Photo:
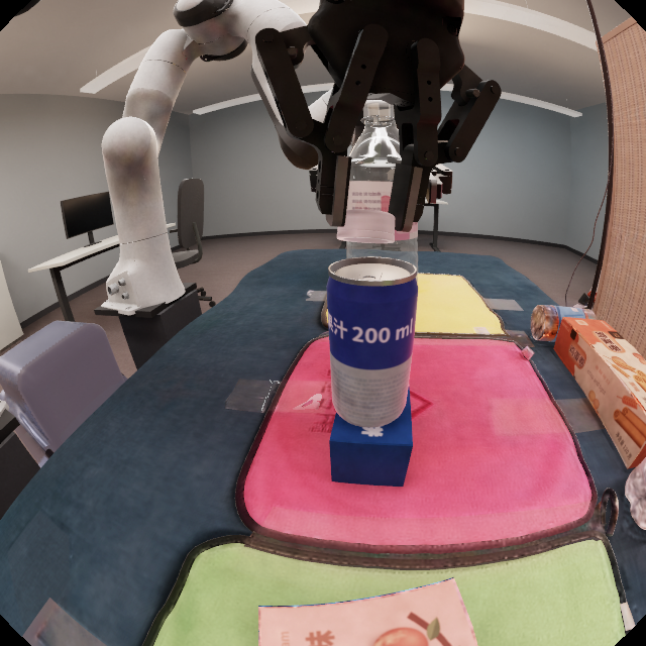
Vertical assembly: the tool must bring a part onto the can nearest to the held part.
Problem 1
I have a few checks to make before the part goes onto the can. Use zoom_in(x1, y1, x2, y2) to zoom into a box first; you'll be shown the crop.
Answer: zoom_in(260, 150, 440, 330)
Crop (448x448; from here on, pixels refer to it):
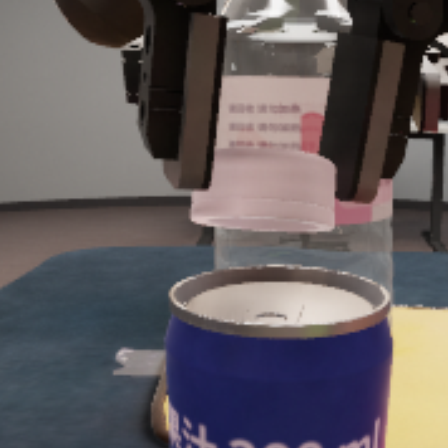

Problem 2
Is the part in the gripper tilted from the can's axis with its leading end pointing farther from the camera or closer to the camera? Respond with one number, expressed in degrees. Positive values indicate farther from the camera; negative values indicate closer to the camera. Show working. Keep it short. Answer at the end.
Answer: If it were straight, the part would be seen about 80° from end-on
It's seen about 96° from end-on
Its rear end leans 96 - 80 = 16° farther from the camera, so its leading end points closer to the camera
Answer: -16

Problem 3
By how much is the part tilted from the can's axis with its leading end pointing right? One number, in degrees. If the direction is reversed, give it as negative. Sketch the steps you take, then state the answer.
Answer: Leading end at [262, 224]
10 mm back along its center line: [264, 181]
If it were straight, that would be at [261, 180]
The difference has a component of 2.4 px right
At about 4.45 px/mm, that's 2.4 / 4.45 = 0.5 mm
Its rear end leans asin(0.5 / 10) = 3° that way, so its leading end points left
Answer: -3

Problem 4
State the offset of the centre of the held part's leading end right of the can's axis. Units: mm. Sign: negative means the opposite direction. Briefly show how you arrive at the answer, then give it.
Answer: Leading end at [262, 224], can at [279, 301]
Gap along the axis ≈ 17.9 mm
Pushed straight on, it lands at [262, 300]
Its miss has a component of 16.8 px left
Scale that way ≈ 4.3 px/mm
Offset = 16.8 / 4.3 = 3.9 mm
Answer: -3.9

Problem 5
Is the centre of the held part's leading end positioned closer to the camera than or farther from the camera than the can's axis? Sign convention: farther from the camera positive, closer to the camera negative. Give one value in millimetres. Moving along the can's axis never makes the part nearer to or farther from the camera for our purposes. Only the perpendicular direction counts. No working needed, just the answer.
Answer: +1.0
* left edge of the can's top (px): [186, 300]
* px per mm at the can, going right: 4.3
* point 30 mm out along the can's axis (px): [279, 172]
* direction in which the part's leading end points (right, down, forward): [-0.05, 0.98, 0.18]
